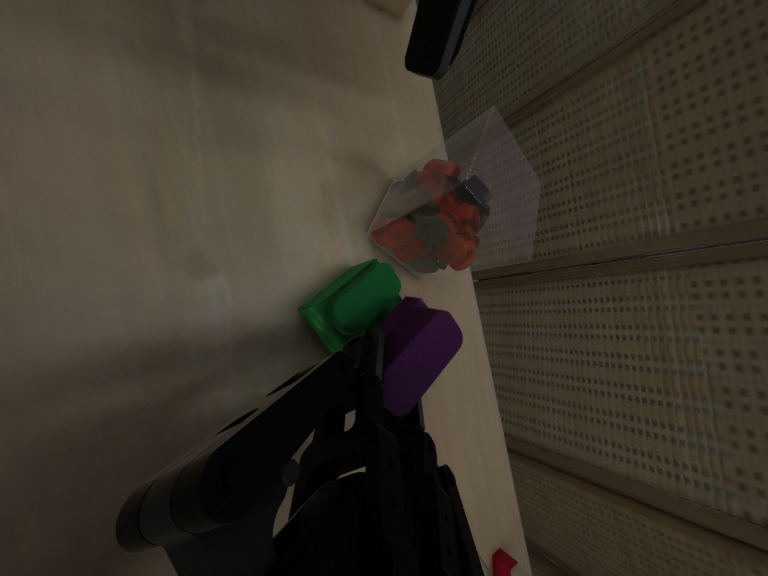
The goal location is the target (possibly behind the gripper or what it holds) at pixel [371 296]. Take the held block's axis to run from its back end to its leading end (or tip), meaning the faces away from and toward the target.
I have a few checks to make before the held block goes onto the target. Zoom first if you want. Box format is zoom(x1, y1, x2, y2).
zoom(270, 190, 590, 510)
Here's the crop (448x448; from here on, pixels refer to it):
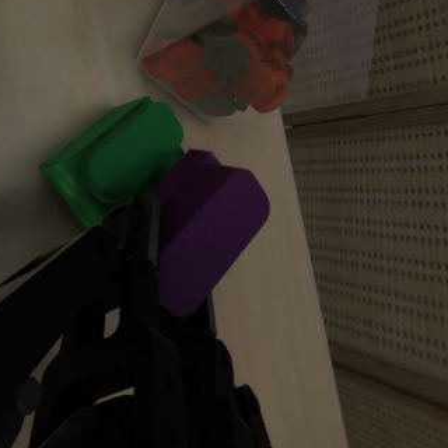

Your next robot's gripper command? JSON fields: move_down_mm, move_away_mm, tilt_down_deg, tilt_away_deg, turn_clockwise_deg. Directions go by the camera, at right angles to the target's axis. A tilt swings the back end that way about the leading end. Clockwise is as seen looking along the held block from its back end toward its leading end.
{"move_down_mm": -31.7, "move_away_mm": -8.1, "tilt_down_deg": -9, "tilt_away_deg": 8, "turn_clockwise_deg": 4}

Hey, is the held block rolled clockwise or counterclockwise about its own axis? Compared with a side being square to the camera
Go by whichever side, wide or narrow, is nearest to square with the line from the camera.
clockwise

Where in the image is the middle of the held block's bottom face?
[164, 215]

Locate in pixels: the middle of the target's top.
[141, 149]

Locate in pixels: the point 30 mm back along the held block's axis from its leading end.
[201, 233]

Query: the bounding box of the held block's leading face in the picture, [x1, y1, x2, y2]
[95, 147, 221, 287]

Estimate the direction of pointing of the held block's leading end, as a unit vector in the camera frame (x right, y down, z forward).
[-0.48, -0.04, 0.88]

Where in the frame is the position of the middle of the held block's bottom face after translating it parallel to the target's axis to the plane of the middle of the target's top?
[154, 214]

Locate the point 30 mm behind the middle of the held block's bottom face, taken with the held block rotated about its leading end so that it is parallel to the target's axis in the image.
[209, 221]
